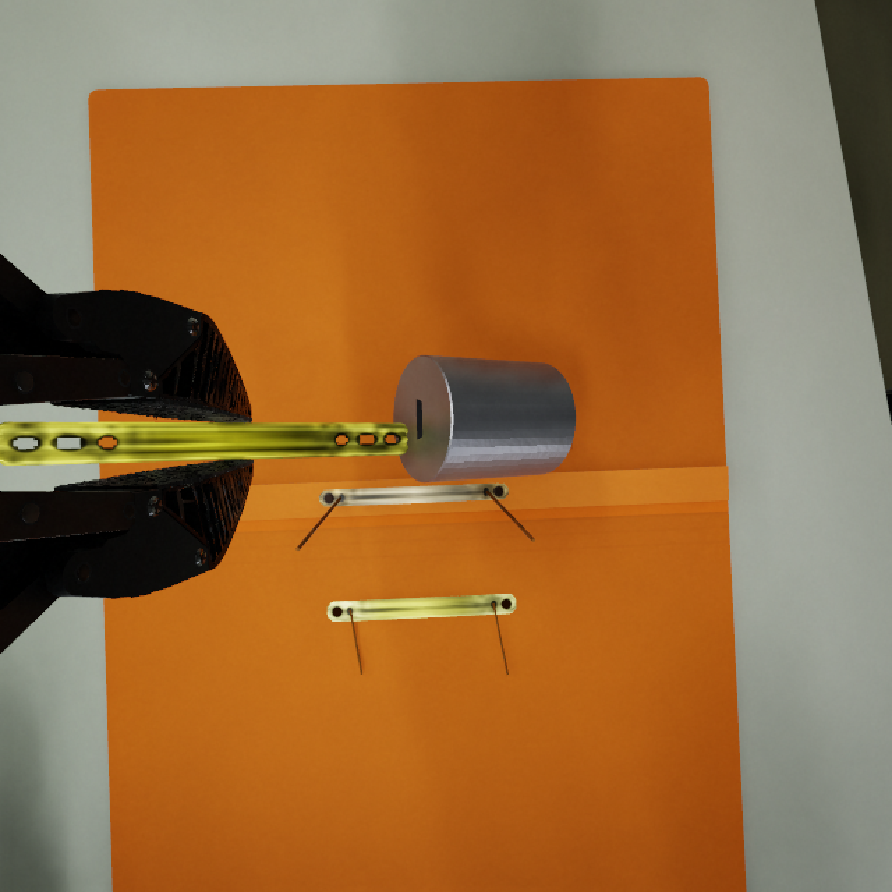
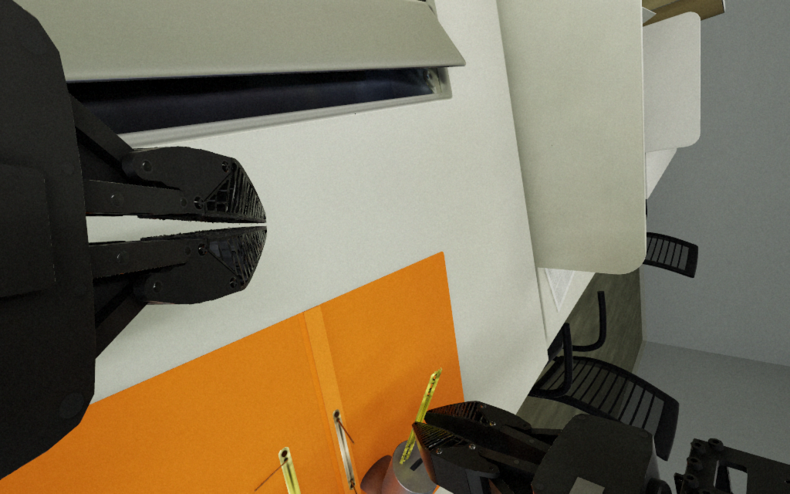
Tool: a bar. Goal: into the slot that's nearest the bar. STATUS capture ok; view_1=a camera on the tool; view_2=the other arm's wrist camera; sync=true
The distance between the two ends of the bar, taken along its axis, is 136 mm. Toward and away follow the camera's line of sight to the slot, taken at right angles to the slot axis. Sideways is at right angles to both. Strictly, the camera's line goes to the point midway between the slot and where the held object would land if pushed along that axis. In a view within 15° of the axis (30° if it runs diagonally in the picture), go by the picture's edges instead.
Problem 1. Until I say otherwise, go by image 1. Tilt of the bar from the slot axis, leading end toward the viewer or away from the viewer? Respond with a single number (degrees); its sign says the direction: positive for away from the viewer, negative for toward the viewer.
-1.4
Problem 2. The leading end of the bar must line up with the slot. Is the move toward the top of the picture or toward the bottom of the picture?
up
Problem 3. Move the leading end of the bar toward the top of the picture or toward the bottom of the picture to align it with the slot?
up
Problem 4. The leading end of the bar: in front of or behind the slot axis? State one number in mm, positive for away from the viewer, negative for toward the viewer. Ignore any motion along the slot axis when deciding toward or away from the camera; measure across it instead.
10.1
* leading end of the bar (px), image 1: (407, 439)
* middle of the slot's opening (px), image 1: (419, 419)
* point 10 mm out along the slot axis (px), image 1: (396, 419)
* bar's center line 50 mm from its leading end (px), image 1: (286, 440)
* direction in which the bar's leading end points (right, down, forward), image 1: [0.88, -0.02, 0.48]
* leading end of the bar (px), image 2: (404, 460)
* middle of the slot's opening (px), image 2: (416, 464)
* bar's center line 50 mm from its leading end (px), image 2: (415, 432)
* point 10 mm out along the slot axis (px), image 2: (419, 459)
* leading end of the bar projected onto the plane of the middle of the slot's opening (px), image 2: (404, 461)
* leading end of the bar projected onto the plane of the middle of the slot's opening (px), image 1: (408, 439)
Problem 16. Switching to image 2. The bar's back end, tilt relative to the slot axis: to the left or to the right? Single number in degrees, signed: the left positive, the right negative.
1.1
